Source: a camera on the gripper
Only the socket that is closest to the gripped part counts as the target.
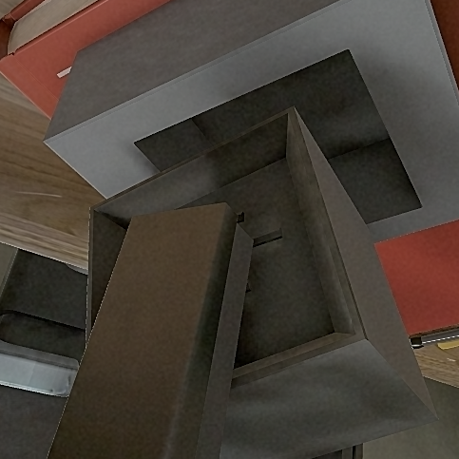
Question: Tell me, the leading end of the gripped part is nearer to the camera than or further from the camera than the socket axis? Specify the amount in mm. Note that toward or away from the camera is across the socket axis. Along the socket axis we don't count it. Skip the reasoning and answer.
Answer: further, 1.4 mm

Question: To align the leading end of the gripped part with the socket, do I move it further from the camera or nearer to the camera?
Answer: nearer

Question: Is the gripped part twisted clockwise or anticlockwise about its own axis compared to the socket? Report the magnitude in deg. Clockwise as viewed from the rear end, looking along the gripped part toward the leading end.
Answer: clockwise, 1 deg

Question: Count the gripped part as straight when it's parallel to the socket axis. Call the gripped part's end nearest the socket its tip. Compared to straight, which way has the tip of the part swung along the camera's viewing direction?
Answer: Toward the camera

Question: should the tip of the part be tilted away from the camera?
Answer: yes

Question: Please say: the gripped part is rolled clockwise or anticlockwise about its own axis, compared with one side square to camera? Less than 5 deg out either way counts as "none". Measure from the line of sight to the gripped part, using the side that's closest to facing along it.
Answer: anticlockwise

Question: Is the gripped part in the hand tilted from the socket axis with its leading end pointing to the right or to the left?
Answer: left

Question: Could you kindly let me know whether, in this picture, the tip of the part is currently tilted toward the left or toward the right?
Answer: The tip is tilted toward the left.
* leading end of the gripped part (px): (241, 218)
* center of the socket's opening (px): (285, 176)
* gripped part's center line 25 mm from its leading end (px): (256, 302)
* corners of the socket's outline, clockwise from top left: (132, 142), (348, 48), (423, 207), (244, 261)
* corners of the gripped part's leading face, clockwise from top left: (88, 207), (293, 104), (368, 228), (205, 296)
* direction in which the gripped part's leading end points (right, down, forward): [-0.15, -0.77, 0.62]
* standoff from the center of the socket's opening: 13.9 mm
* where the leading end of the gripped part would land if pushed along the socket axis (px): (242, 180)
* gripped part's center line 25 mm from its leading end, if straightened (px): (237, 302)
